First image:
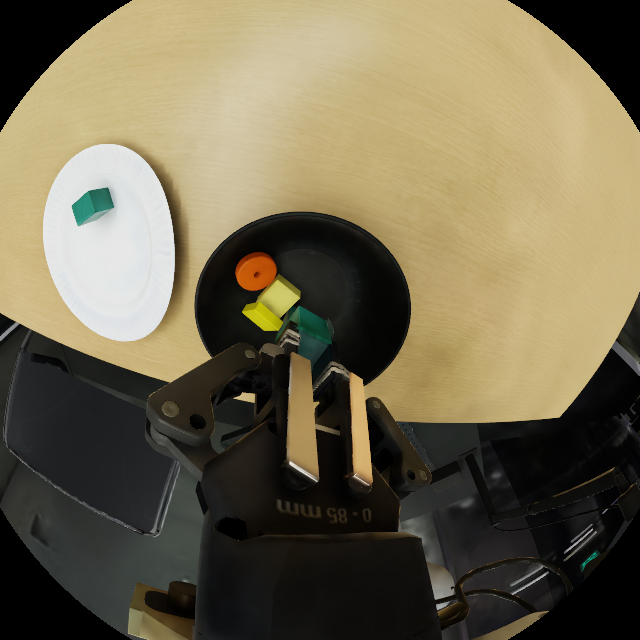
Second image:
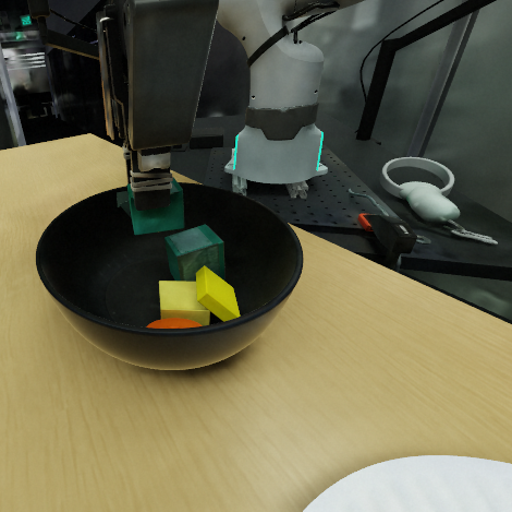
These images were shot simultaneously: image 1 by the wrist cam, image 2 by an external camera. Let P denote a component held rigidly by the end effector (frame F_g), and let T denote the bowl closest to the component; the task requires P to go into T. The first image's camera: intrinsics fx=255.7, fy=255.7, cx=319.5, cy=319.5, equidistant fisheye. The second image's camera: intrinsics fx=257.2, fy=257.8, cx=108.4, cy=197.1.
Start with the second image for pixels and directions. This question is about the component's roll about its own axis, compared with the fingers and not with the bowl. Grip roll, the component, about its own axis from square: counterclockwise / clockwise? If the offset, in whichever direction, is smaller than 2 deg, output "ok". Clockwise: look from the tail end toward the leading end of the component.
Clockwise
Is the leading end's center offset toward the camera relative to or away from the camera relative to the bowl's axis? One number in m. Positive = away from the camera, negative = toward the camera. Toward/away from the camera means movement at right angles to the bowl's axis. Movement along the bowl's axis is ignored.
0.000
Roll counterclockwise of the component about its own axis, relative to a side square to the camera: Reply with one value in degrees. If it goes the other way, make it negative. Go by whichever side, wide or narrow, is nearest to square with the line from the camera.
7.4
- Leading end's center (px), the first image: (301, 329)
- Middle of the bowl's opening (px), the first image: (302, 328)
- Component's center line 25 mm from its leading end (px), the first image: (302, 349)
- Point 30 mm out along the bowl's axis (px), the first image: (301, 352)
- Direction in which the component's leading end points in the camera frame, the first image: [-0.08, -0.50, 0.86]
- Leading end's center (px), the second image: (155, 223)
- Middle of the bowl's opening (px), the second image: (156, 226)
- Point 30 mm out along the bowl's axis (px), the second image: (153, 188)
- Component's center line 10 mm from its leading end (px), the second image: (154, 210)
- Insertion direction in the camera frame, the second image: [0.12, 0.90, 0.41]
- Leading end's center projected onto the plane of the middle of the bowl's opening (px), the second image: (155, 226)
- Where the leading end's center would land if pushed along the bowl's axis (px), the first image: (302, 327)
